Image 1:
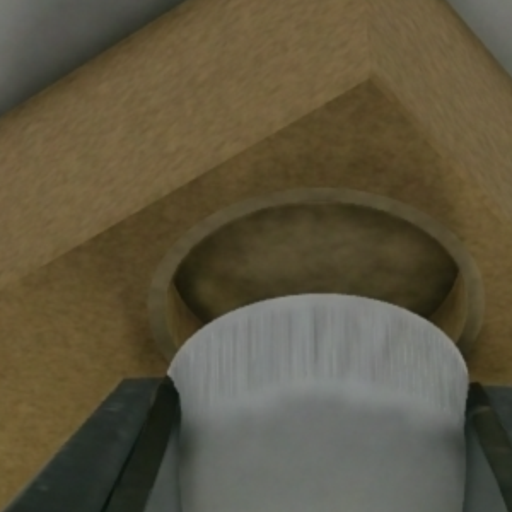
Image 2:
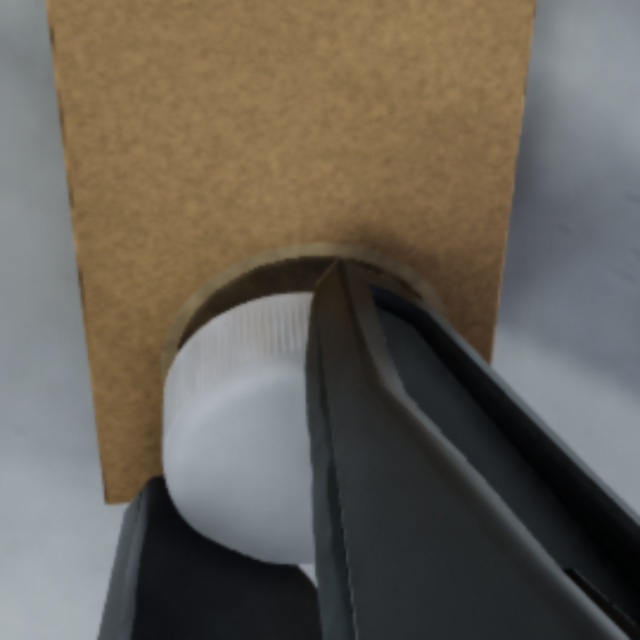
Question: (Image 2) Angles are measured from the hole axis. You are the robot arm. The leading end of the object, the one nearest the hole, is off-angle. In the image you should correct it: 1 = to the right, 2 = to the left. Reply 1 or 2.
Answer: 2

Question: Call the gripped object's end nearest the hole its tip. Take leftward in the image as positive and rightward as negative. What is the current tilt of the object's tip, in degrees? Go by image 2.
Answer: -3°

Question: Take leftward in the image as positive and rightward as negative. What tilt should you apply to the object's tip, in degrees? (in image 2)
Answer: 3°

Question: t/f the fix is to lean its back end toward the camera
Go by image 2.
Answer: false

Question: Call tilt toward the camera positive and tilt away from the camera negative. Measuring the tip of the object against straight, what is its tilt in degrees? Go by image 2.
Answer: -2°

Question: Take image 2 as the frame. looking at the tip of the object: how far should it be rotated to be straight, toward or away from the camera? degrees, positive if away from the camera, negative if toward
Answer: -2°

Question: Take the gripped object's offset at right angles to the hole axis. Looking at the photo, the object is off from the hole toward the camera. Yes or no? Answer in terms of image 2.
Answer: Yes

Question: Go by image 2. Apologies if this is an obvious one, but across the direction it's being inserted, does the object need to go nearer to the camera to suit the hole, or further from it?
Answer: further

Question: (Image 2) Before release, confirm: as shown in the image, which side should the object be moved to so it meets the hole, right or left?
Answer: Right

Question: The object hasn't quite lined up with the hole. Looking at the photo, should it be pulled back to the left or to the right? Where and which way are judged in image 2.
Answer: It should be pulled back to the right.
